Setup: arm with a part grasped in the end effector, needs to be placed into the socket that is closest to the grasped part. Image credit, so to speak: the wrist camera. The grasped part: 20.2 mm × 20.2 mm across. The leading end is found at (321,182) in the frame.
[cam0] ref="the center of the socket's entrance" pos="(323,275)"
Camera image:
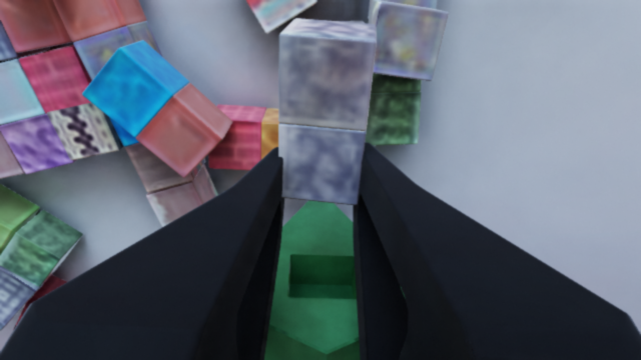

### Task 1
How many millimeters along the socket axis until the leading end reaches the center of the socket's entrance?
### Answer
35.0 mm

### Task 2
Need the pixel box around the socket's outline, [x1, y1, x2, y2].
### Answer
[287, 254, 361, 299]

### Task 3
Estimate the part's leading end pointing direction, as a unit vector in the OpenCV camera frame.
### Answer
[-0.05, 0.87, 0.49]

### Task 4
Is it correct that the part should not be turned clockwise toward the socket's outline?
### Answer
Yes

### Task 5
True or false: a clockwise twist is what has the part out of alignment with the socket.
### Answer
True

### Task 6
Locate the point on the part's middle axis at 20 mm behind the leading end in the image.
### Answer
(326,112)

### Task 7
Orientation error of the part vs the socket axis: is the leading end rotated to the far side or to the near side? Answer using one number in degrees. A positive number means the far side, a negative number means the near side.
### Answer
5

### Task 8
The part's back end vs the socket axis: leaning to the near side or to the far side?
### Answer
Near side

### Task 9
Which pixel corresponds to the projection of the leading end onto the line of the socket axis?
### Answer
(330,174)

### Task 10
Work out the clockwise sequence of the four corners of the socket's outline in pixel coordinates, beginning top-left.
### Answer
(290,254), (354,256), (361,299), (287,297)

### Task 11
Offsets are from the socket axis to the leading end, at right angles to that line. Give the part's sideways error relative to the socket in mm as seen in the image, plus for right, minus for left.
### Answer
-2.2 mm

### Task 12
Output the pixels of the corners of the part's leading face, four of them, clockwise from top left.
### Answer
(290,162), (359,169), (357,206), (277,198)

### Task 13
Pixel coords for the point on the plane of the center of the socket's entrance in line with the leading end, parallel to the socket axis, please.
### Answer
(315,286)

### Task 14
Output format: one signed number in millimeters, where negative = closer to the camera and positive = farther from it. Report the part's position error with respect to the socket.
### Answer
-5.7

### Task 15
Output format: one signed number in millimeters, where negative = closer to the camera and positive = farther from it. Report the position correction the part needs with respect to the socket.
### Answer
5.7

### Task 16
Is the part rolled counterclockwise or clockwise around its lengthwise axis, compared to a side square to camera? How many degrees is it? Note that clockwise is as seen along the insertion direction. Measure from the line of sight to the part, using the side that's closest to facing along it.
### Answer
Clockwise, 4 degrees

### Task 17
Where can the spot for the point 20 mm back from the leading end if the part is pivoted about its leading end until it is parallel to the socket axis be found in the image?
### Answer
(325,110)

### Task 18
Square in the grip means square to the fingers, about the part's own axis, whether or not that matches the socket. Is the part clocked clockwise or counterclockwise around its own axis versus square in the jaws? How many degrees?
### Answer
Clockwise, 6 degrees
